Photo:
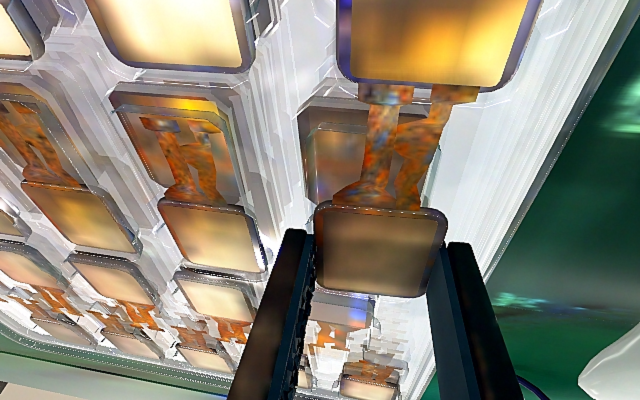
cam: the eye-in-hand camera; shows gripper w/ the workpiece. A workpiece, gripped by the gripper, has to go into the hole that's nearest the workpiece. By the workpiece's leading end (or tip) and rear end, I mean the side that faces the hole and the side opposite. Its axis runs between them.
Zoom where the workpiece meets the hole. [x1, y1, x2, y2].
[250, 60, 560, 370]
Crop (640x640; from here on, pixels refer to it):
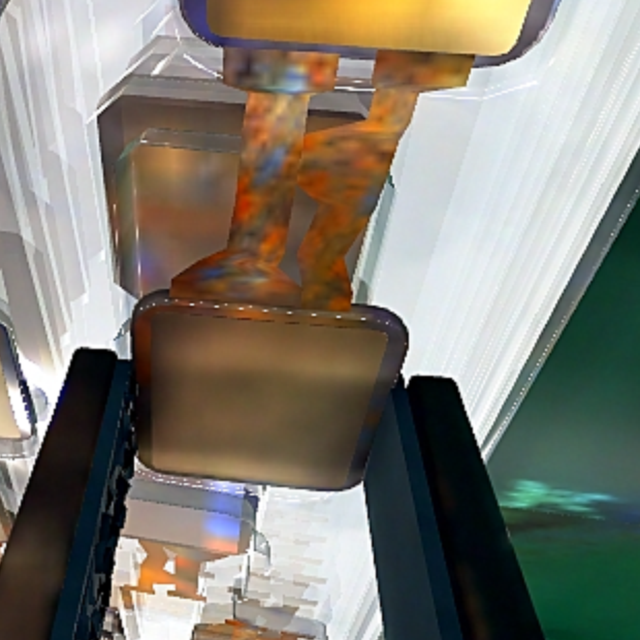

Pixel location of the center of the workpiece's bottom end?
(257, 393)

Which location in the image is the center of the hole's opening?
(234, 362)

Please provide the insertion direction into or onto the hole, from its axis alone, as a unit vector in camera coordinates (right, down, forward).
[0.18, -0.74, 0.64]

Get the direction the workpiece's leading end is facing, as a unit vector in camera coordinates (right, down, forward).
[0.13, -0.69, 0.71]

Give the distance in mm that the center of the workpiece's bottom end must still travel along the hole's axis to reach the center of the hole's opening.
5.0 mm

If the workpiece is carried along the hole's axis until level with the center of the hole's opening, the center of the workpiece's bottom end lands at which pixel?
(260, 364)

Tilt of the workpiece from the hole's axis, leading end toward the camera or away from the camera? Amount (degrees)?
Away, 5°

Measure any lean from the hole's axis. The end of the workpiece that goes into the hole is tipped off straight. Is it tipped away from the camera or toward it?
away

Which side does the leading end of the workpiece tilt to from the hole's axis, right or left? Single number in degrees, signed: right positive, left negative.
-3

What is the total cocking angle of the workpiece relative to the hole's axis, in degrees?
6°
